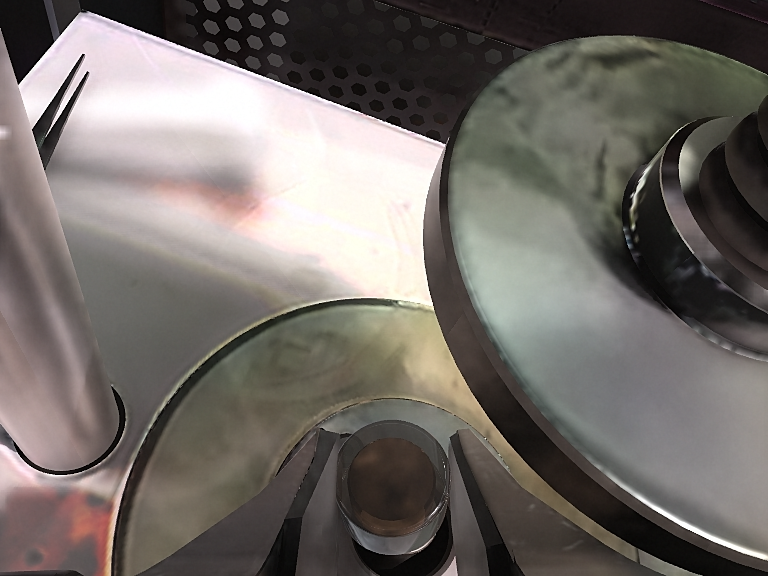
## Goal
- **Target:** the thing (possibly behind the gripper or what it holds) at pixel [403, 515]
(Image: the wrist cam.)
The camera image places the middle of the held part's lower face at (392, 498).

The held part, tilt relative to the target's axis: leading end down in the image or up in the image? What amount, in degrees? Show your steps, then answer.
Leading end at (392, 498)
10 mm back along its center line: (391, 484)
If it were straight, that would be at (402, 487)
The difference has a component of 2.6 px up in the image
At about 4.77 px/mm, that's 2.6 / 4.77 = 0.5 mm
Its rear end leans asin(0.5 / 10) = 3° that way, so its leading end points down in the image
Answer: 3° down
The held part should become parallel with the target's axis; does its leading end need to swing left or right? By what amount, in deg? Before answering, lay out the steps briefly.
Leading end at (392, 498)
10 mm back along its center line: (391, 484)
If it were straight, that would be at (402, 487)
The difference has a component of 10.9 px left
At about 4.59 px/mm, that's 10.9 / 4.59 = 2.4 mm
Its rear end leans asin(2.4 / 10) = 14° that way, so its leading end points right
Answer: 14° left
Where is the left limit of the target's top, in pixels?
(367, 513)
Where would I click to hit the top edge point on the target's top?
(403, 477)
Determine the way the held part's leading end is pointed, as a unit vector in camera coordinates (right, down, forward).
[0.02, 0.55, 0.84]
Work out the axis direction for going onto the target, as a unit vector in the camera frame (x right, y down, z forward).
[-0.22, 0.49, 0.84]
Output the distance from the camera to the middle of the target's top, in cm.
17.7 cm
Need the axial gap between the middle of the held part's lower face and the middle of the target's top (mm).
16.5
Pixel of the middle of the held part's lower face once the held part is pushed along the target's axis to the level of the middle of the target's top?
(376, 513)
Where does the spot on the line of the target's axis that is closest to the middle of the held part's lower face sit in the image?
(421, 499)
